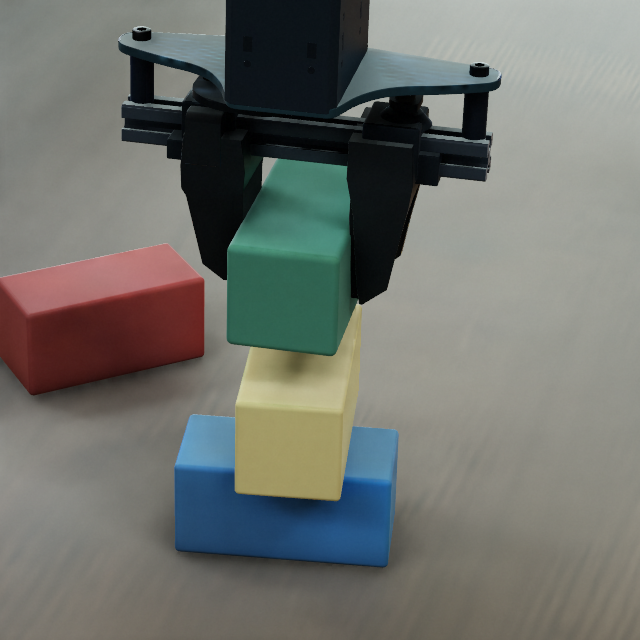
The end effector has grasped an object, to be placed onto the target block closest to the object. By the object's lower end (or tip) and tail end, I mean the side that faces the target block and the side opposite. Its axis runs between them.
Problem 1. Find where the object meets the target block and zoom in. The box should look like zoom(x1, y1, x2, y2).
zoom(150, 180, 460, 490)
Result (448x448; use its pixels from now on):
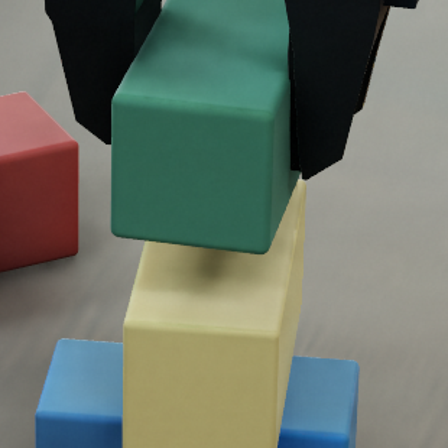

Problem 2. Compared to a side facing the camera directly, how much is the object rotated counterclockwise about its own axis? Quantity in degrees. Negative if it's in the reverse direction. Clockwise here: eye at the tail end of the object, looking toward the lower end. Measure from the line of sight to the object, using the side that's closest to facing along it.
-11

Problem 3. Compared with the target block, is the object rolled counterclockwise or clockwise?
Clockwise

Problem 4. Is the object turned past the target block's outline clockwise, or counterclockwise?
clockwise

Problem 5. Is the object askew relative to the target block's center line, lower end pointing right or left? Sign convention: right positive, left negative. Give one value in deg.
0

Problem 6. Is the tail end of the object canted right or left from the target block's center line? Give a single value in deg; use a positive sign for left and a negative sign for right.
0
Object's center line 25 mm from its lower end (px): (225, 58)
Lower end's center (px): (221, 175)
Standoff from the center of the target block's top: 12.7 mm
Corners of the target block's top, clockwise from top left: (161, 167), (308, 177), (280, 334), (121, 323)
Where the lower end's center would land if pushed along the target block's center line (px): (220, 233)

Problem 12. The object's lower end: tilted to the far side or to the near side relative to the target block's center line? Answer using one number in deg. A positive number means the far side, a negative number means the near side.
-1
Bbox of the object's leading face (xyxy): [108, 98, 326, 259]
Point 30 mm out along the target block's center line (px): (221, 108)
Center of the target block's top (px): (218, 247)

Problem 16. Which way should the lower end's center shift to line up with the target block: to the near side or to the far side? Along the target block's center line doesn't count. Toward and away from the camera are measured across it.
Near side

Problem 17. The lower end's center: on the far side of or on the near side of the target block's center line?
Far side
